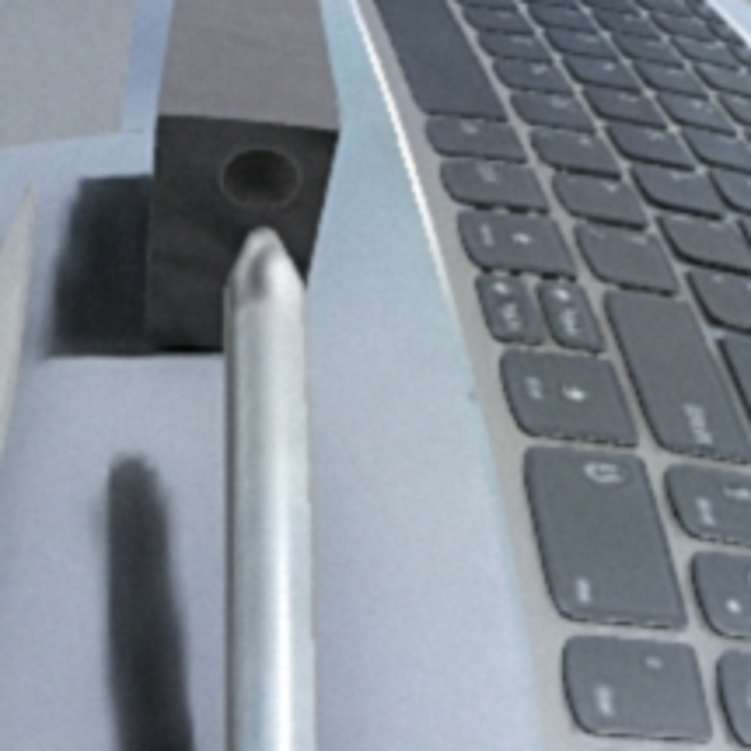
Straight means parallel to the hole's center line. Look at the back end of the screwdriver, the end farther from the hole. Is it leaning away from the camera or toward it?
Away
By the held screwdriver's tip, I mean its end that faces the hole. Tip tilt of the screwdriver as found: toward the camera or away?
As found, the tip is tilted 13° toward the camera.
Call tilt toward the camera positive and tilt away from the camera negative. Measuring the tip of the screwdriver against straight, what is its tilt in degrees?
+13°
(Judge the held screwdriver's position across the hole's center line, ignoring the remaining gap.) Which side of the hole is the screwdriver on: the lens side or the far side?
the lens side
